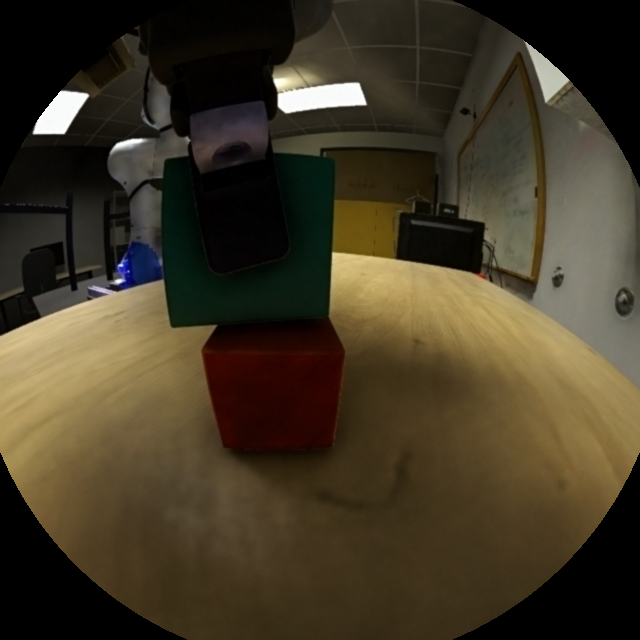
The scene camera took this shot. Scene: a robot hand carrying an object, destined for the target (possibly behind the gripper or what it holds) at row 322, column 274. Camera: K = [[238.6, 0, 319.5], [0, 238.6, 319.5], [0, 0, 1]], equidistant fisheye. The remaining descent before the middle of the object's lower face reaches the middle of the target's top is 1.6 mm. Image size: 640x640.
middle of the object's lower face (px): (249, 302)
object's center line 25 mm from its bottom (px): (247, 238)
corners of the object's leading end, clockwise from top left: (199, 292), (299, 286), (330, 318), (169, 329)
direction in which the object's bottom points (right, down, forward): [-0.03, 0.94, 0.33]
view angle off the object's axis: 75°
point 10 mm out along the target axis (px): (274, 292)
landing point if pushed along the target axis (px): (249, 306)
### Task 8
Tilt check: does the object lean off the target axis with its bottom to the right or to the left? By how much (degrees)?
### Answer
right, 1°
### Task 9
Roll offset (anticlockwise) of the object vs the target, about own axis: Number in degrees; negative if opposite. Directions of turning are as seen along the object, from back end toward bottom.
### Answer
9
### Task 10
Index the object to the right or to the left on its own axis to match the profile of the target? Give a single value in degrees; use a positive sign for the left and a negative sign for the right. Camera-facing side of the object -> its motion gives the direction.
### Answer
9
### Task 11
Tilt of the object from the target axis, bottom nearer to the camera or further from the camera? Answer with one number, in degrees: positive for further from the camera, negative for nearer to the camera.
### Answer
-1
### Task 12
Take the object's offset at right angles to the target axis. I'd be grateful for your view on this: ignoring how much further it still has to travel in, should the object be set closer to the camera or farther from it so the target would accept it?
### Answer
closer
